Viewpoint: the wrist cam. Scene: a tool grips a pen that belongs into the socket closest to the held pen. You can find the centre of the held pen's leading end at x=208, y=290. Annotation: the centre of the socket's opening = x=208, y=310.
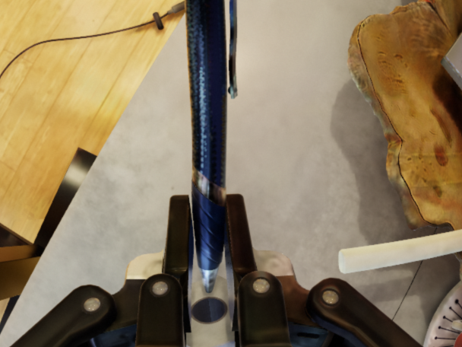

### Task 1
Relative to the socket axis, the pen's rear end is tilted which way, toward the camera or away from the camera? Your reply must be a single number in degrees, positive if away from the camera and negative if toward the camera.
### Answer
-1
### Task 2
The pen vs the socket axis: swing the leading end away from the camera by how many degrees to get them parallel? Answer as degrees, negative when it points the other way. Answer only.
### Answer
-1
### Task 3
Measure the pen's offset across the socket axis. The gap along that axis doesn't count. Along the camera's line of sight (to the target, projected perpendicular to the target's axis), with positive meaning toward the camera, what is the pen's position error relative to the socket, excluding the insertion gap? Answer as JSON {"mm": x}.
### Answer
{"mm": -7.0}
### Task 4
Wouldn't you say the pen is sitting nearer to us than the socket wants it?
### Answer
No
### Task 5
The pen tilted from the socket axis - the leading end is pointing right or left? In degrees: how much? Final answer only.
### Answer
Left, 6 deg
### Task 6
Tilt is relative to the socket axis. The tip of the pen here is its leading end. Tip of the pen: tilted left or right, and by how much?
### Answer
Left by 6°
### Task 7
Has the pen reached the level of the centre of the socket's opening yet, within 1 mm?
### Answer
No
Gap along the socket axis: 4.2 mm
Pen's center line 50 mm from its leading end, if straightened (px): x=193, y=183
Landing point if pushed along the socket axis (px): x=209, y=297
